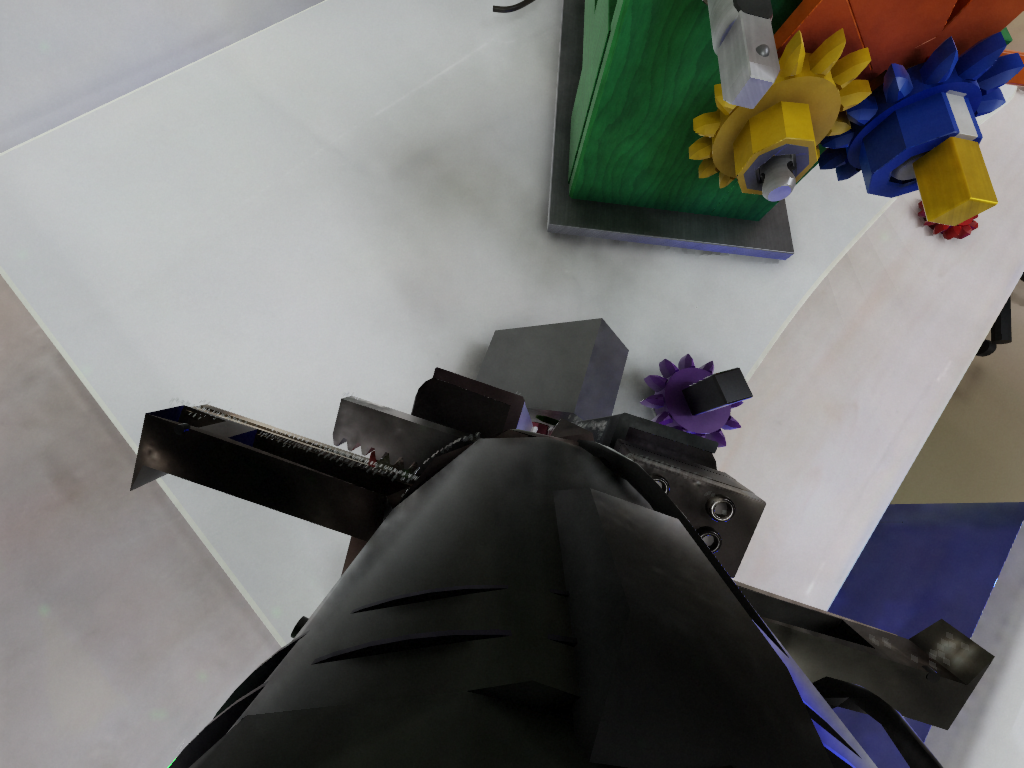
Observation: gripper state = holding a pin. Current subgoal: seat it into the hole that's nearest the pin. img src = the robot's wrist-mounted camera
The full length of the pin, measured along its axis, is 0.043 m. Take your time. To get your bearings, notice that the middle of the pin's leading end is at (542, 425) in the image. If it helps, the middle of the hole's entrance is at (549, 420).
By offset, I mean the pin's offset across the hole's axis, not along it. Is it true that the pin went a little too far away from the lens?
Yes

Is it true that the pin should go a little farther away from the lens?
No

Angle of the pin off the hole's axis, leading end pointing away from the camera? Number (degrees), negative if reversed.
-3

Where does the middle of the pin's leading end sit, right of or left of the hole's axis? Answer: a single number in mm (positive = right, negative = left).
-2.7

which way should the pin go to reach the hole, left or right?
right
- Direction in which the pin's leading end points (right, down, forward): [0.31, -0.92, 0.24]
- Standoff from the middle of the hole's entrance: 1.7 mm
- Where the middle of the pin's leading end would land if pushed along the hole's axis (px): (543, 421)
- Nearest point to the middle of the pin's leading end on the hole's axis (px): (548, 424)
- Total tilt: 3°
